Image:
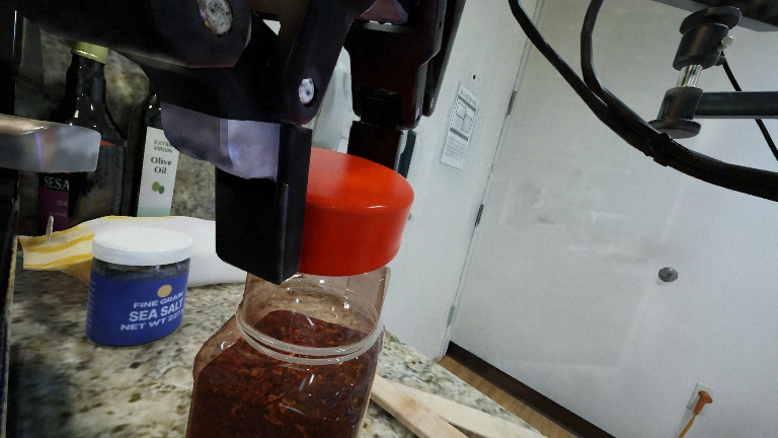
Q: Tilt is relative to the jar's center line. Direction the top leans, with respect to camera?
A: Toward the camera.

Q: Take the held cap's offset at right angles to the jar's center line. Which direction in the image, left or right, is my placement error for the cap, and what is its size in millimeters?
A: Left, 2.4 mm

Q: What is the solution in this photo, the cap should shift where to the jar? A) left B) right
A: B

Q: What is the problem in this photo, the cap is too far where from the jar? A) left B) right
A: A

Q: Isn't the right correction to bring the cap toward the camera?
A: No

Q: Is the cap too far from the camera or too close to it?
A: Too close to the camera, by 2.2 mm.
